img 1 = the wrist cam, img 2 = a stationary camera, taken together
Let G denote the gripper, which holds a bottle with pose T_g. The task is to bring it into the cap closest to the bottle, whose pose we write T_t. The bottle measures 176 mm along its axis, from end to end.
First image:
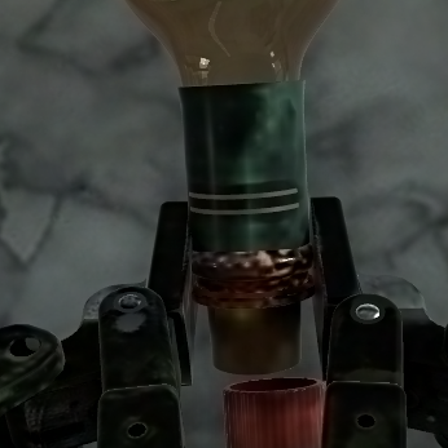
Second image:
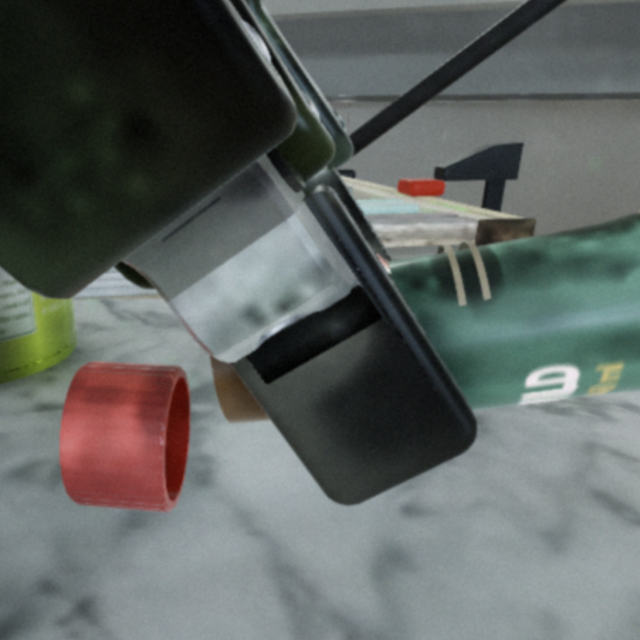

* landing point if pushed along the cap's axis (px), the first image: (258, 393)
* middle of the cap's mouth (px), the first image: (273, 384)
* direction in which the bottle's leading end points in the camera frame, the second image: [-0.96, 0.13, 0.23]
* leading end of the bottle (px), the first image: (256, 361)
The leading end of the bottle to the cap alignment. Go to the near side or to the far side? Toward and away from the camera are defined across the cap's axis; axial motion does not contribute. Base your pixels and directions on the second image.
far side
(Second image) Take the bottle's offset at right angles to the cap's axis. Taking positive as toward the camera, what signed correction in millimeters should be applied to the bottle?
-1.9 mm
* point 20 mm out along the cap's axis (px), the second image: (302, 447)
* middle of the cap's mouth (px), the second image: (177, 438)
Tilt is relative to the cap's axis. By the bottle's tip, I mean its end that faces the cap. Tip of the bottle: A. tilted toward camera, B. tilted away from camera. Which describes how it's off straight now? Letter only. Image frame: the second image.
B
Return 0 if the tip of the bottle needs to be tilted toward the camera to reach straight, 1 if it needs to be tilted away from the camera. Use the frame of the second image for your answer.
0
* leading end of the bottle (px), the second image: (223, 364)
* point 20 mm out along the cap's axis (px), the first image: (268, 298)
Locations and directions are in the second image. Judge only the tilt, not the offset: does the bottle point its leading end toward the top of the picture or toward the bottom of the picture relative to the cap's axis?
down
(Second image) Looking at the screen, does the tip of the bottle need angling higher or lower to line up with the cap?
Higher
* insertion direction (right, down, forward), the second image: [-0.99, -0.06, 0.14]
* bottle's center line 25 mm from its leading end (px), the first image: (250, 247)
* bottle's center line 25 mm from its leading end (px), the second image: (386, 339)
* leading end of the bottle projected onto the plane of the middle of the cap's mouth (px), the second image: (179, 362)
